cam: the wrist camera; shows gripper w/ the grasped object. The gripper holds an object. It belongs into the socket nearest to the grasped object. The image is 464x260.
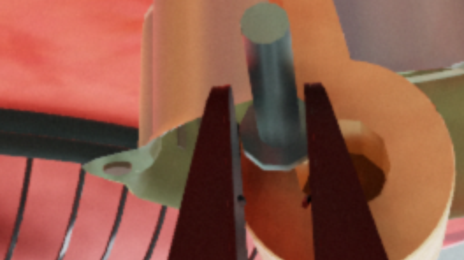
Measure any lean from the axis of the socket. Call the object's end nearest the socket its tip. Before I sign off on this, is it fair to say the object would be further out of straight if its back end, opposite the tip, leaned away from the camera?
Yes

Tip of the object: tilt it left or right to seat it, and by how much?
Right by 3°

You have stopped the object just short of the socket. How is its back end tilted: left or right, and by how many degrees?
Right, 3°

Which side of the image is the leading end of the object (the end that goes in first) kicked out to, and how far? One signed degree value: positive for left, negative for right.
3°

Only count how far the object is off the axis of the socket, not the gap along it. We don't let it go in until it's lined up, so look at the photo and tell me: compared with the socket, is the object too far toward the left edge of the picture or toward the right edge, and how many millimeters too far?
Toward the left edge, 4.6 mm

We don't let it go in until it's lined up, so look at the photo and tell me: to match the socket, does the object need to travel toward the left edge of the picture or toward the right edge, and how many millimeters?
Toward the right edge, 4.6 mm

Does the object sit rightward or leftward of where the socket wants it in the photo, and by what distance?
Leftward, 4.6 mm
